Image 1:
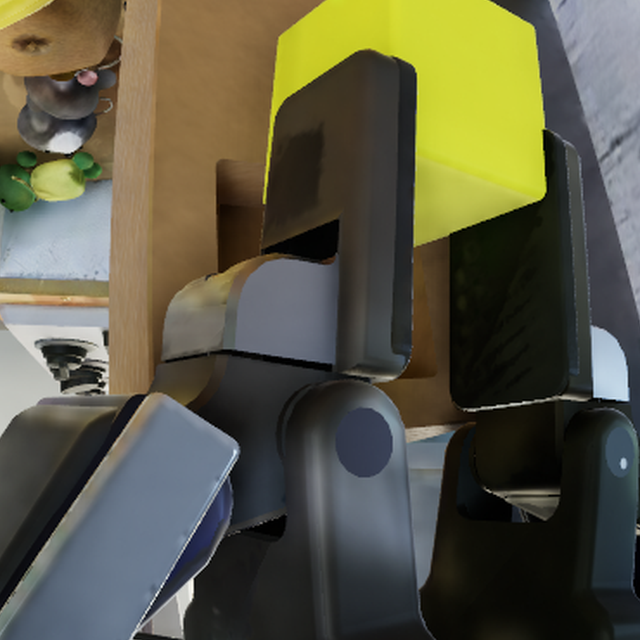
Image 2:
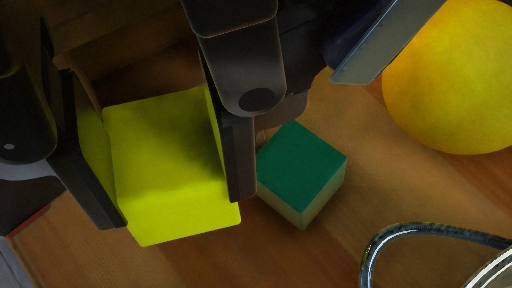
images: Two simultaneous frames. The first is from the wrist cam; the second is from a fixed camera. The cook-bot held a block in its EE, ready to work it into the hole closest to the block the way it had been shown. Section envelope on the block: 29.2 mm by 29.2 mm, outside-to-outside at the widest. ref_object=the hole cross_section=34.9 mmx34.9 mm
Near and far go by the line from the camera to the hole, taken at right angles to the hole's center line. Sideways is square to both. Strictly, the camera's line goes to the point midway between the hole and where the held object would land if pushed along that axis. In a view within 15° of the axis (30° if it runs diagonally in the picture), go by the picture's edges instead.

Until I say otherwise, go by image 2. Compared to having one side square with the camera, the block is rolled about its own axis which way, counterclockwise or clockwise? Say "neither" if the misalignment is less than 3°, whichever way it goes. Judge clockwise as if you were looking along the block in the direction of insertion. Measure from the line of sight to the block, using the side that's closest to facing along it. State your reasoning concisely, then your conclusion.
Across its leading end, its midline runs from (117, 136) to (216, 114)
Square to the camera, that would run from (115, 133) to (217, 117)
So it's rolled about 6° counterclockwise
Answer: counterclockwise

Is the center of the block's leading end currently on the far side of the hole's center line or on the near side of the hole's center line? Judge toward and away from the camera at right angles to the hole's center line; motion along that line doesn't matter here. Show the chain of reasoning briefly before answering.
Image 2: leading end at (167, 125), hole at (146, 68)
Image 1: leading end at (345, 144), hole at (326, 270)
Let g be the gap along the axis, d the offset away from image 2's camera, and s the offset to the right in image 2
s ≈ -1.2 mm
In image 2 it looks 17.0 mm out along the axis: 0.79 g + 0.61 d = 17.0
In image 1 it looks -14.1 mm across the axis (down is positive): -0.77 d - 0.64 s = -14.1
Solving: g = 6.6 mm, d = 19.3 mm
Answer: far side

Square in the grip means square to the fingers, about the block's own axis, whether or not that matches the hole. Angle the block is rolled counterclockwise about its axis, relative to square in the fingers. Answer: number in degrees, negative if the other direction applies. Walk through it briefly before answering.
Across its leading end, its midline runs from (117, 136) to (216, 114)
Square in the fingers, that would run from (116, 135) to (217, 114)
So it's rolled about 1° counterclockwise
Answer: 1

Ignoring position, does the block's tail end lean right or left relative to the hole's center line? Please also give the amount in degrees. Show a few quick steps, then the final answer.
Leading end at (167, 125)
20 mm back along its center line: (177, 185)
If it were straight, that would be at (194, 182)
The difference has a component of 16.0 px left
At about 3.76 px/mm, that's 16.0 / 3.76 = 4.3 mm
Its tail end leans asin(4.3 / 20) = 12° that way, so its leading end points right
Answer: left, 12°

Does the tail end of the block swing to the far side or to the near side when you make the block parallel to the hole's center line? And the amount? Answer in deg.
far side, 6°

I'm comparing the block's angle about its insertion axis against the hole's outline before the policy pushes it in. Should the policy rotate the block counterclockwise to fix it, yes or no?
Yes.

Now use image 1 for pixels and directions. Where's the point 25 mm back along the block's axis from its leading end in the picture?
(455, 85)

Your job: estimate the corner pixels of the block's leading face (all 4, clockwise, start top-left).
(275, 34), (413, 93), (413, 249), (259, 207)

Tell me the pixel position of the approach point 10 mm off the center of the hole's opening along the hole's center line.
(354, 249)

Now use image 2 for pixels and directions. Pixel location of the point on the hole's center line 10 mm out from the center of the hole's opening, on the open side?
(159, 97)

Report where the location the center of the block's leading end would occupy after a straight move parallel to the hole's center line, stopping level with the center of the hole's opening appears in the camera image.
(159, 107)

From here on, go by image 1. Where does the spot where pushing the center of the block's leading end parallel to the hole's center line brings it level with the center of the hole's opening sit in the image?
(328, 161)
